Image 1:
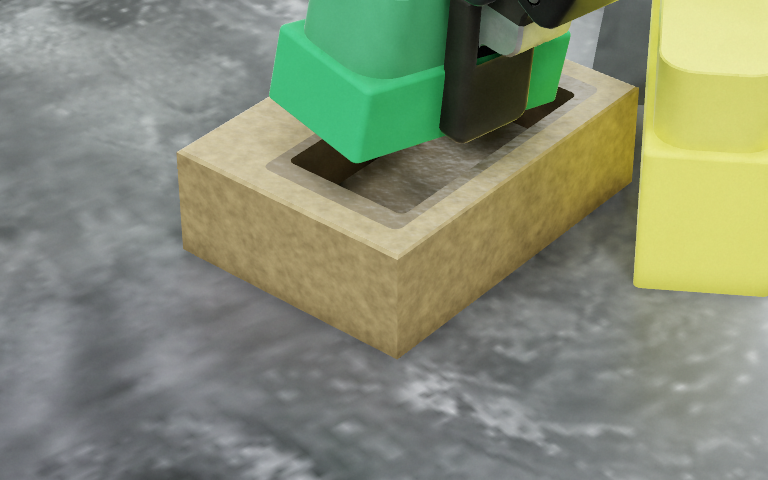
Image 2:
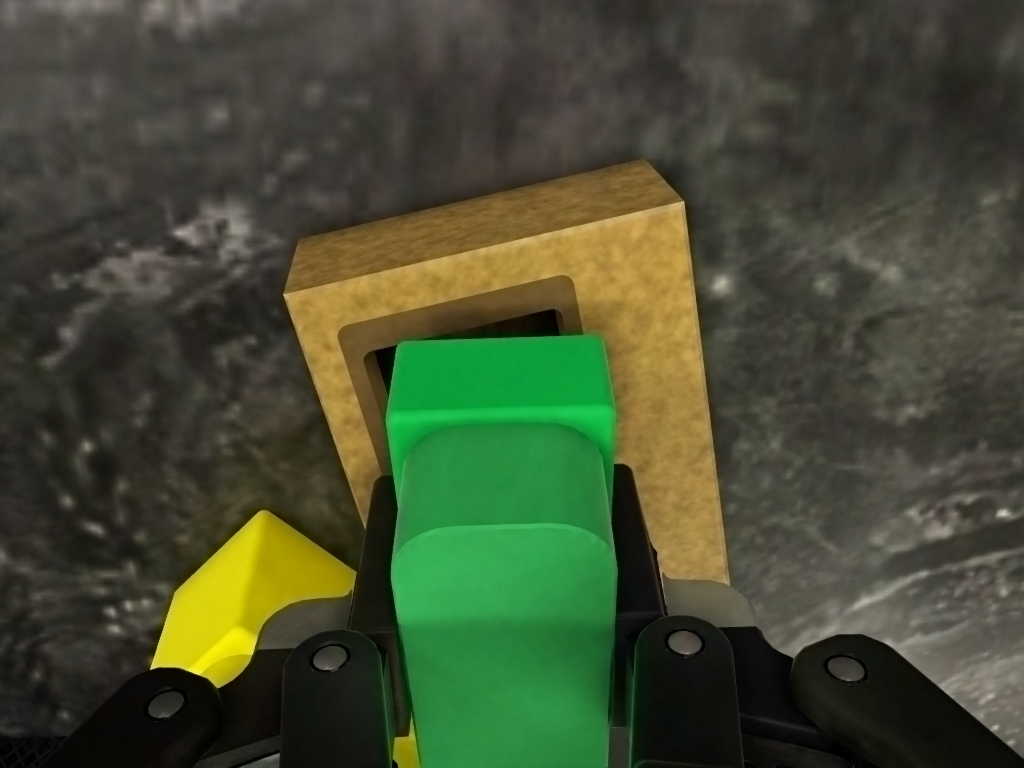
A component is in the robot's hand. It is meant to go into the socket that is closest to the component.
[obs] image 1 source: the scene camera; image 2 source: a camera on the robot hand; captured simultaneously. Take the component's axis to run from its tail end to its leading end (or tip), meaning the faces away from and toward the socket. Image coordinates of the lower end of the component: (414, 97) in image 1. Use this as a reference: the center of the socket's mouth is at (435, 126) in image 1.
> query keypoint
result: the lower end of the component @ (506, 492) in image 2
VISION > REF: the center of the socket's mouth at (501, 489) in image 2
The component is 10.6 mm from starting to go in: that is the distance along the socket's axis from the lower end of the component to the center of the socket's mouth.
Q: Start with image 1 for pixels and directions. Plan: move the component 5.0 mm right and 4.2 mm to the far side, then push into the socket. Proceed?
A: Not yet. Tilt the component's tail end 10° left, pivoting on its leading end. Roll it 9° counterclockwise, as seen from its tail end. Then make that move, and guide it straight in.
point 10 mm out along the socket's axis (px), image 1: (436, 90)
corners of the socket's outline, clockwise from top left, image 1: (287, 161), (465, 48), (577, 94), (402, 215)
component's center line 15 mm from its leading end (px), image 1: (426, 41)
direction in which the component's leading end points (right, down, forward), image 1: [-0.17, 0.81, 0.56]
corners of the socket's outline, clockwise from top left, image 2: (360, 353), (560, 306), (618, 603), (451, 642)
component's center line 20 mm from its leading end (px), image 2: (507, 581)
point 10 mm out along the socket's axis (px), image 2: (507, 521)
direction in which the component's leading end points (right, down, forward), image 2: [-0.01, -0.59, 0.81]
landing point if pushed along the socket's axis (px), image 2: (500, 459)
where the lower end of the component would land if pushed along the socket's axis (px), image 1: (414, 136)

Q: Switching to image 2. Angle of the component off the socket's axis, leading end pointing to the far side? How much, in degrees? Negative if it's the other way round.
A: -8
